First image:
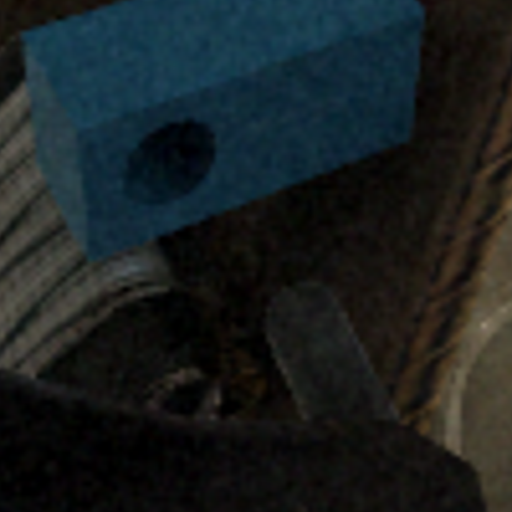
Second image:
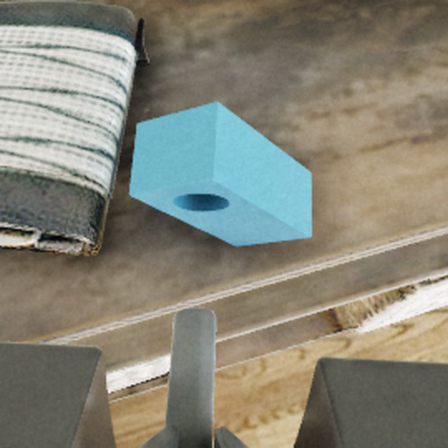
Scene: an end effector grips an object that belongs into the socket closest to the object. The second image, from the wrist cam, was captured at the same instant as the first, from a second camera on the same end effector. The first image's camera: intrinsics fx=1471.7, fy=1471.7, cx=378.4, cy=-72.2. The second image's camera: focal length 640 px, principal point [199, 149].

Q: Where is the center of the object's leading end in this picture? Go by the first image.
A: [296, 306]
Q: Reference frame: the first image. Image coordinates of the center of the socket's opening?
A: [170, 163]
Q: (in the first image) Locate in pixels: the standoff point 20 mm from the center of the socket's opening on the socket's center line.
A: [231, 261]
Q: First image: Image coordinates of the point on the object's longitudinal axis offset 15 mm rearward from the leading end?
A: [337, 389]
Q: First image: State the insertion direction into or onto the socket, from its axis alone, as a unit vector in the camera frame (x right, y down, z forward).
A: [-0.50, -0.55, 0.67]
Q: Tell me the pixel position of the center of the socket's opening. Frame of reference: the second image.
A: [201, 202]
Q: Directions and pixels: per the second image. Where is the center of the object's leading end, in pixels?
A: [195, 311]
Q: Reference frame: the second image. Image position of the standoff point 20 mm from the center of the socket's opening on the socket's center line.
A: [196, 275]
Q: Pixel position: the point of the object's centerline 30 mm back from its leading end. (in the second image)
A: [188, 432]
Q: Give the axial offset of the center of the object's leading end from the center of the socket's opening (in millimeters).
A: 28.2 mm
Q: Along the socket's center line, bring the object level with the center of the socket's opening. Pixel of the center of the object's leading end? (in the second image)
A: [201, 210]
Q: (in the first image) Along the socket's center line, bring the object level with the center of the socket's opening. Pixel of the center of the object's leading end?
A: [206, 168]
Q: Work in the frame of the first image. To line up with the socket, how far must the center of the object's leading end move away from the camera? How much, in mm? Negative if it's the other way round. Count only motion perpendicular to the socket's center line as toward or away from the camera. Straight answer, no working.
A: -5.3
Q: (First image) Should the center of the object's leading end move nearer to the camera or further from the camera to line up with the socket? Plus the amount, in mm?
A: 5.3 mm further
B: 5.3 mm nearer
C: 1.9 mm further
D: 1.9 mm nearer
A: B
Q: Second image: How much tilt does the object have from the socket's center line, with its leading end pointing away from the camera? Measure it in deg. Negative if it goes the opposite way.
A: 9.7
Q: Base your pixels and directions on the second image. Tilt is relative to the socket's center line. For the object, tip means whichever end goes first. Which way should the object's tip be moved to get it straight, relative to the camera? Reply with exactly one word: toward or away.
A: toward
